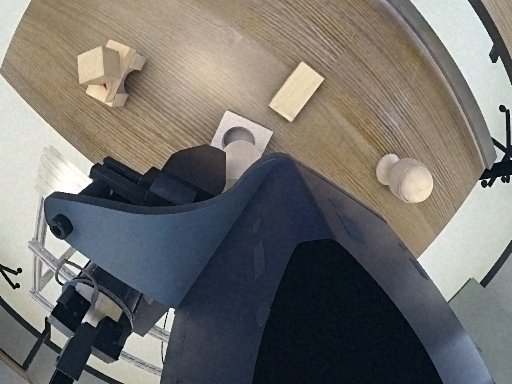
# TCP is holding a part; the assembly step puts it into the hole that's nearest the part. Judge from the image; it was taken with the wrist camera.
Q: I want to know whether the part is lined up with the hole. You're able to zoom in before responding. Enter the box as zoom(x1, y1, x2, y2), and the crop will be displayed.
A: zoom(200, 100, 300, 200)
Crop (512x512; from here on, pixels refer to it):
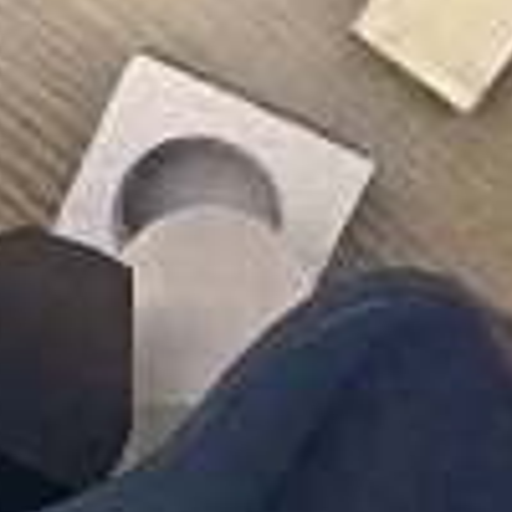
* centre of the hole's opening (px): (196, 220)
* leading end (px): (208, 306)
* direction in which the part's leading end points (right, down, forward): [-0.07, -0.36, 0.93]
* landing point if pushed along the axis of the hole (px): (212, 256)
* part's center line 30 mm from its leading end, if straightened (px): (204, 361)
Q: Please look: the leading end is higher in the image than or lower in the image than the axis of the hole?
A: lower
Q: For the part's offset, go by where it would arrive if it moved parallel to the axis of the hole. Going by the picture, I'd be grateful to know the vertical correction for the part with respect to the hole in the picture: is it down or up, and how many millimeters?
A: Up, 6.6 mm
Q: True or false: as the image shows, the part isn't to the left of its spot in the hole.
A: True
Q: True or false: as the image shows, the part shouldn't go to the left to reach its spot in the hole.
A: False
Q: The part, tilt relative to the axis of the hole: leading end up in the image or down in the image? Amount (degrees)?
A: 0 deg
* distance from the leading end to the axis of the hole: 7.1 mm
